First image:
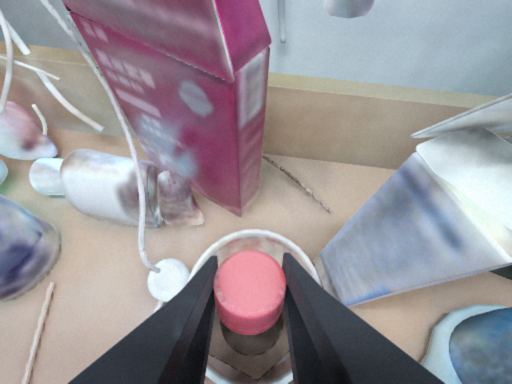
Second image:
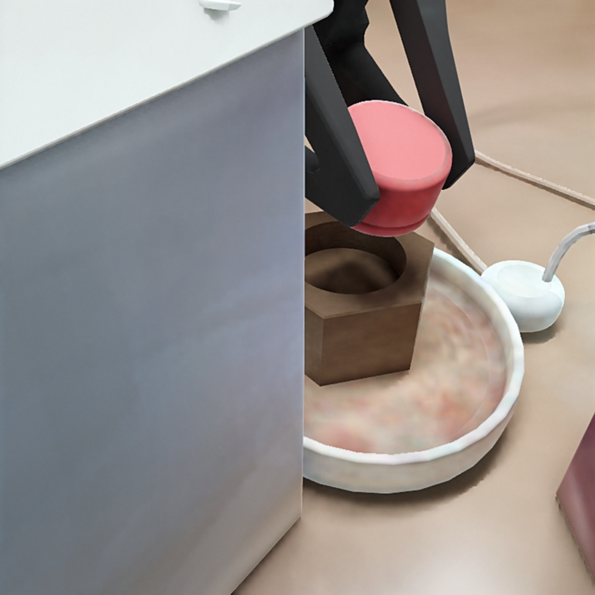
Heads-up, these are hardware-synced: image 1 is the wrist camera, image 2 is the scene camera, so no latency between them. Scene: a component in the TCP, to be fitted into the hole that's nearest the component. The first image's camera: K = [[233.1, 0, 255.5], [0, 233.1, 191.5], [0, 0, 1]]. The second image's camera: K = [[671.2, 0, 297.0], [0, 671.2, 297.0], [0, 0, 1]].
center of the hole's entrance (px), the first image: [251, 317]
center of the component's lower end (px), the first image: [249, 297]
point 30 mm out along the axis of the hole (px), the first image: [253, 312]
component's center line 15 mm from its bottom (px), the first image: [250, 281]
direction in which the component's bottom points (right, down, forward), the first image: [-0.04, 0.76, 0.65]
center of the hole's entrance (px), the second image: [346, 255]
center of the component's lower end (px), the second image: [373, 190]
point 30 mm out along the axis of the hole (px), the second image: [353, 166]
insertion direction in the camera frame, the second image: [-0.01, 0.75, 0.66]
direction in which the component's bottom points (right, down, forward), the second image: [-0.19, 0.56, 0.81]
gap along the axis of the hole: 25.2 mm
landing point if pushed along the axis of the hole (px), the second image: [366, 263]
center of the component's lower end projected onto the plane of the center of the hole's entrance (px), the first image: [248, 304]
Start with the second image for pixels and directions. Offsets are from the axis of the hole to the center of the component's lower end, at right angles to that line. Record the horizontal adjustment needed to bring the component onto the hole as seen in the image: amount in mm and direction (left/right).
5.8 mm left
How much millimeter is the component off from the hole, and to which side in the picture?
5.8 mm to the right
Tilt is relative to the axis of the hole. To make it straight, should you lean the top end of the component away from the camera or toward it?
away
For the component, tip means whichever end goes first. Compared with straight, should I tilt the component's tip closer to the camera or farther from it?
Closer to the camera.
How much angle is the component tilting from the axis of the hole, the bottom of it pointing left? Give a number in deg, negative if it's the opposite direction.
12
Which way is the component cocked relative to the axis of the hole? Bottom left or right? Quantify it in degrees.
left, 12°
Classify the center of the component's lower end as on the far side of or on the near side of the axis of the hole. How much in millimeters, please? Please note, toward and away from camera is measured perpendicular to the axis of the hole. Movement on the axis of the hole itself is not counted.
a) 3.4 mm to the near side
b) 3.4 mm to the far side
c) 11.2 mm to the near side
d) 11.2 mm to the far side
a
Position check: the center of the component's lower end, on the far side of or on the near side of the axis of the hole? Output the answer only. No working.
near side
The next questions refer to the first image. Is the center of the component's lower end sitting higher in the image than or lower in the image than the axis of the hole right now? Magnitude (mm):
higher, 6.5 mm
